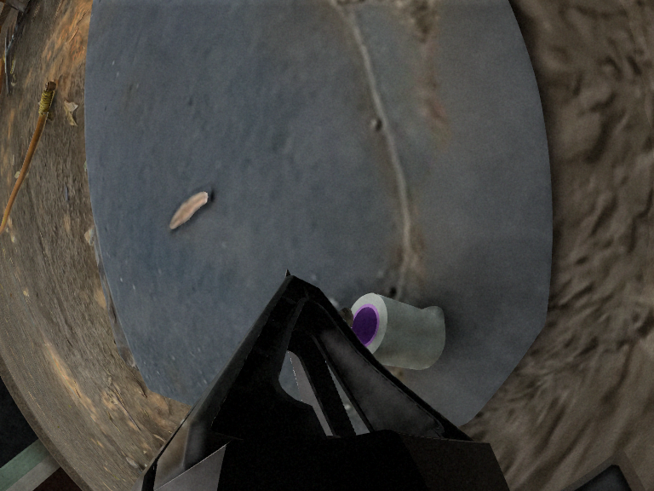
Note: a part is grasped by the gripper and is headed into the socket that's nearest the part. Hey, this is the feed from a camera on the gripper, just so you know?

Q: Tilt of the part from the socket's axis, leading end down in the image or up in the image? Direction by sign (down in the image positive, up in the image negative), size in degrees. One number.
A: -1
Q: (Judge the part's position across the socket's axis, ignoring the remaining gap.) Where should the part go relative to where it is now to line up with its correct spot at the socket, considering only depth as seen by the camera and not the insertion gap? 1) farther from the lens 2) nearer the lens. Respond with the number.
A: 1
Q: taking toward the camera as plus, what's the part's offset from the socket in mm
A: +3 mm
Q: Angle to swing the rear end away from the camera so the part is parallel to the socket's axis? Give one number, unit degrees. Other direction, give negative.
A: 0
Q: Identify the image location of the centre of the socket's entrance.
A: [363, 326]
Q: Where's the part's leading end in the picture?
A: [347, 322]
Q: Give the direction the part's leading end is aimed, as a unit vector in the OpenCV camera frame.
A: [0.84, 0.34, 0.43]
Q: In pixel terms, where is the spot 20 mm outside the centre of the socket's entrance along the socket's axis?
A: [321, 314]
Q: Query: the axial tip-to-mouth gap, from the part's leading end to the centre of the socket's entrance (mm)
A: 10 mm
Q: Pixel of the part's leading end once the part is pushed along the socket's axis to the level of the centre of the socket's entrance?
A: [368, 327]
